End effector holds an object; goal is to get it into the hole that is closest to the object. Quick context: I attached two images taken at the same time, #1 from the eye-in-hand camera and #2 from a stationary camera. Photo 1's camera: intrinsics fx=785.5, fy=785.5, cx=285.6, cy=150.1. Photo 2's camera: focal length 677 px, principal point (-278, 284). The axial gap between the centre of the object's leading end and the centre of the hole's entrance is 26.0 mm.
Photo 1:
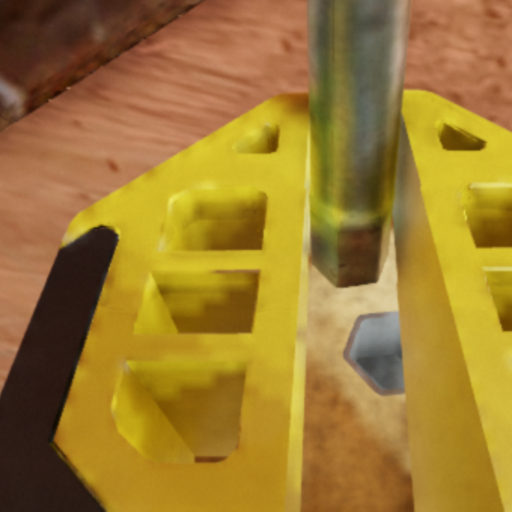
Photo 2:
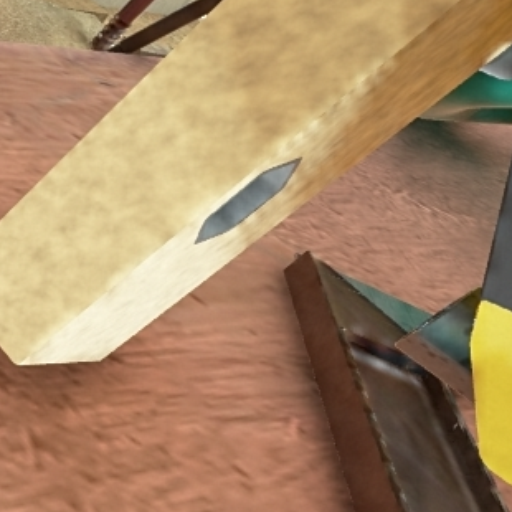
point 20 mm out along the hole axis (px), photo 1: (411, 285)
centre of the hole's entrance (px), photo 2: (245, 203)
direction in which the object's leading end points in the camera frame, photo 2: [-0.51, -0.70, 0.51]
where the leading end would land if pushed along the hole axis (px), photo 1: (335, 347)
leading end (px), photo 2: (434, 316)
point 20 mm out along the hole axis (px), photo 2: (365, 297)
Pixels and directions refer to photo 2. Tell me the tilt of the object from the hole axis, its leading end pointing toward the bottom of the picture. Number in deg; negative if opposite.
3
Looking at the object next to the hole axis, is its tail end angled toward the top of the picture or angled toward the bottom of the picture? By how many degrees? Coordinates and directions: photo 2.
3° up
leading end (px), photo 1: (349, 258)
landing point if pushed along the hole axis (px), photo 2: (278, 196)
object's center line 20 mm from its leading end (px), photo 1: (352, 171)
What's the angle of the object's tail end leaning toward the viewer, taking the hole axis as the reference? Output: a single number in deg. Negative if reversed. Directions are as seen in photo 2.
-4
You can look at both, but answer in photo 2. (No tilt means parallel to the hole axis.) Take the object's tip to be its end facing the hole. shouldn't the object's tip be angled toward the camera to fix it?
no
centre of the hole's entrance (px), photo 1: (394, 351)
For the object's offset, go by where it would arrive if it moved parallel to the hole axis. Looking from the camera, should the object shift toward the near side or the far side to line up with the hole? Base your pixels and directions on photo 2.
Near side
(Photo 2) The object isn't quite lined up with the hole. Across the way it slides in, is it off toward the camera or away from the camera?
away
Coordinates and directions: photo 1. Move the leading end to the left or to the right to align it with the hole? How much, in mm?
10.4 mm right
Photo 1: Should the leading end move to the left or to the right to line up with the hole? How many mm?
10.4 mm right
